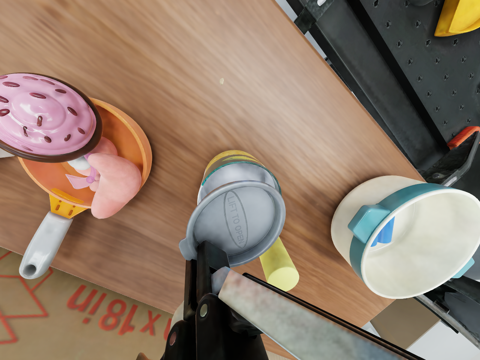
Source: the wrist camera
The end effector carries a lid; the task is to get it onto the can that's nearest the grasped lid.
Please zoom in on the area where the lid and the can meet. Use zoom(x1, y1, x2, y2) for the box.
zoom(140, 80, 310, 250)
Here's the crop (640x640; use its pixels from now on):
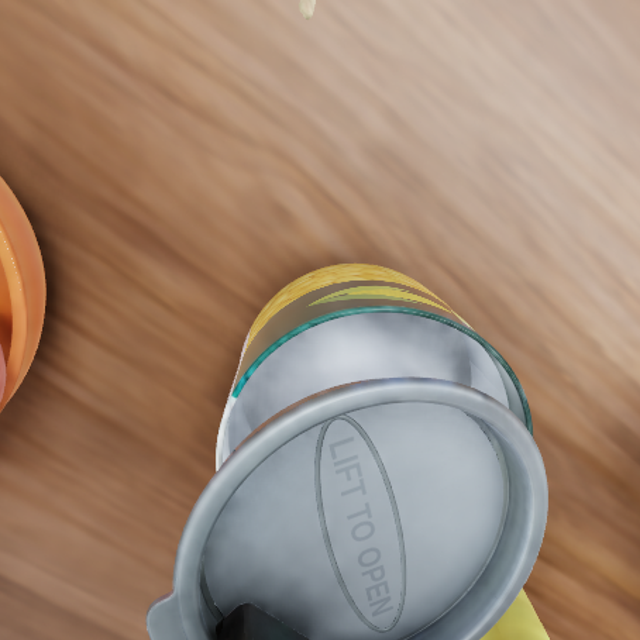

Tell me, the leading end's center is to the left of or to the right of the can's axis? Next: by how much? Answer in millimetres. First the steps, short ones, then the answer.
Leading end at (362, 529), can at (378, 461)
Gap along the axis ≈ 16.4 mm
Pushed straight on, it lands at (355, 486)
Its miss has a component of 28.4 px to the left
Scale that way ≈ 4.92 px/mm
Offset = 28.4 / 4.92 = 5.8 mm
=> Left, 5.8 mm

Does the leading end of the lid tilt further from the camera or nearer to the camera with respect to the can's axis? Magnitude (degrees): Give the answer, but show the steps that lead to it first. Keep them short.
If it were straight, the lid would be seen about 32° from end-on
It's seen about 40° from end-on
Its tail end leans 40 - 32 = 8° further from the camera, so its leading end points nearer to the camera
=> Nearer, 8°

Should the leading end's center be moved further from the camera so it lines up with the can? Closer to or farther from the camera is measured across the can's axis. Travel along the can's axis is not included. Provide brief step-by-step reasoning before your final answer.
Leading end at (362, 529), can at (378, 461)
Gap along the axis ≈ 16.4 mm
Pushed straight on, it lands at (355, 486)
Its miss has a component of 18.6 px further from the camera
Scale that way ≈ 4.41 px/mm
Offset = 18.6 / 4.41 = 4.2 mm
=> No
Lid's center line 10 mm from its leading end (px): (381, 564)
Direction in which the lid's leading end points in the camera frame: [-0.32, -0.38, 0.87]
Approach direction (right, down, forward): [-0.12, -0.31, 0.94]
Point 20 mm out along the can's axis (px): (392, 512)
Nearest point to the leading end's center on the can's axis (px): (389, 501)
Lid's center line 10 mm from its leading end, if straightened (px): (368, 561)
